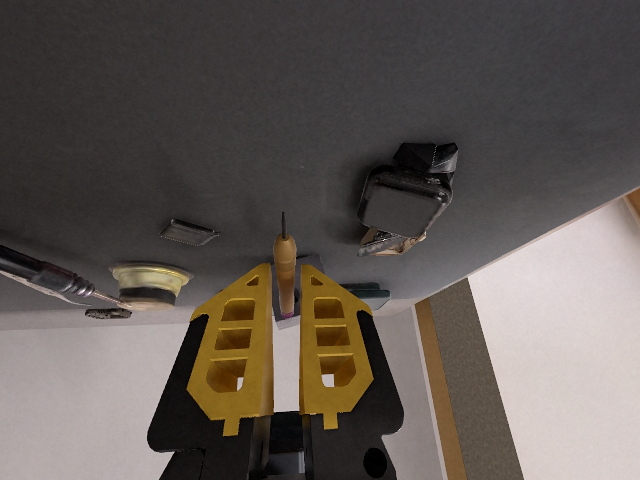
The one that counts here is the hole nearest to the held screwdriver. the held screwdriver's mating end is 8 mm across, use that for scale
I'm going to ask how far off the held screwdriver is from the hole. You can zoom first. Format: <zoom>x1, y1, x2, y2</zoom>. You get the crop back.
<zoom>240, 250, 370, 380</zoom>
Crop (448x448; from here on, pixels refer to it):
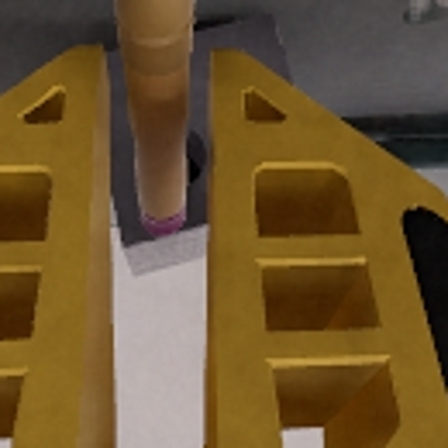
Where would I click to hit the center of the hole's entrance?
(174,156)
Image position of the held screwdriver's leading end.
(162,215)
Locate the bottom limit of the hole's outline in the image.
(172,188)
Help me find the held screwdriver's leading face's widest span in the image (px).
45 px
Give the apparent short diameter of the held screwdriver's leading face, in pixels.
43 px
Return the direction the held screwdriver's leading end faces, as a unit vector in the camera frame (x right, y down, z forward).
[-0.09, 0.54, 0.83]
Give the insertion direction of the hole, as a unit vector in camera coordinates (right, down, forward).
[-0.10, 0.41, 0.91]
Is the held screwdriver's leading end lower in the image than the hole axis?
Yes
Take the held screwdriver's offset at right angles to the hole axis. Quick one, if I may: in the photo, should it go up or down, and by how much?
Up, 17 mm
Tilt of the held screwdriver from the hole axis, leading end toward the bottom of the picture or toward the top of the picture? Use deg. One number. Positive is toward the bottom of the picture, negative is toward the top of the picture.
9
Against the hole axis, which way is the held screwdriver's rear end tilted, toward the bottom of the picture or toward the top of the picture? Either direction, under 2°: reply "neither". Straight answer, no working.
Up
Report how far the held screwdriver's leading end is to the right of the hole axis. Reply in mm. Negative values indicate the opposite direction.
-1
